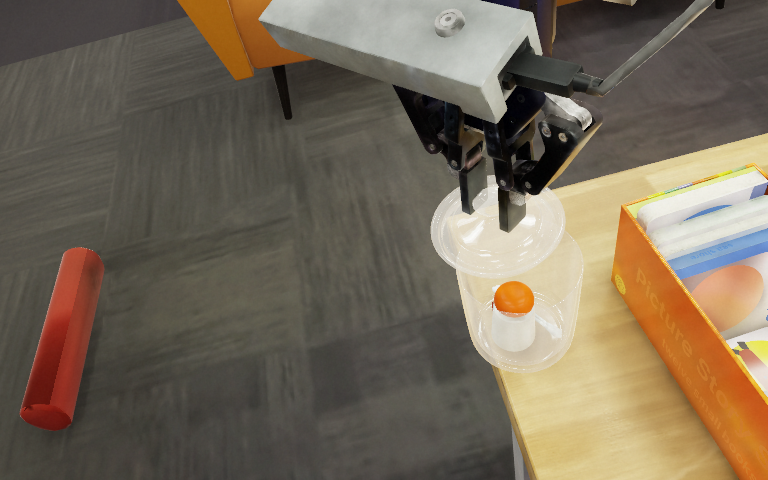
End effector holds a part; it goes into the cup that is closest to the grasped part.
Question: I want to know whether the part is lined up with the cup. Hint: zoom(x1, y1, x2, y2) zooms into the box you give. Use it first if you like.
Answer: zoom(410, 160, 670, 420)
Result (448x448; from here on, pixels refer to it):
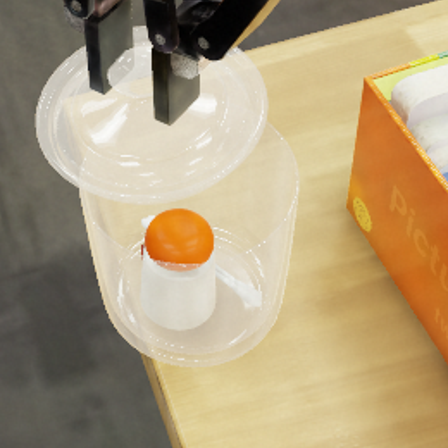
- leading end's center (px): (151, 123)
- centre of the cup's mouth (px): (186, 176)
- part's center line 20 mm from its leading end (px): (145, 92)
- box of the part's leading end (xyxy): [51, 50, 255, 205]
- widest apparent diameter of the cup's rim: 213 px
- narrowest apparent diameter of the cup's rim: 162 px
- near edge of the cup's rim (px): (192, 264)
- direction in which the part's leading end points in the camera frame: [0.24, 0.63, 0.74]
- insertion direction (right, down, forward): [0.18, 0.64, 0.74]
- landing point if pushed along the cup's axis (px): (153, 148)
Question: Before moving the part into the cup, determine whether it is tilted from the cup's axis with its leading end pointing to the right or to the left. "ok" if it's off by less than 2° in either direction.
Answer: right
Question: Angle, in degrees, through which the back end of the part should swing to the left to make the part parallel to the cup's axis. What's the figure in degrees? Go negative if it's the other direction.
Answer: -4
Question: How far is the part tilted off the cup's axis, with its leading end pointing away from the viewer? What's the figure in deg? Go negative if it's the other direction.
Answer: 1
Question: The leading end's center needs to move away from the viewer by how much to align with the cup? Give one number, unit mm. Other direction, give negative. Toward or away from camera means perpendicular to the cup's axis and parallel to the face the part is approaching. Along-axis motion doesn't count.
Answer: -16.2
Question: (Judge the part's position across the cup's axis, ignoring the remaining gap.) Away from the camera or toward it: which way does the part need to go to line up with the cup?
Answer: toward
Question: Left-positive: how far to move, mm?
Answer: -13.2 mm
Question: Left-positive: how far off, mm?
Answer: 13.2 mm
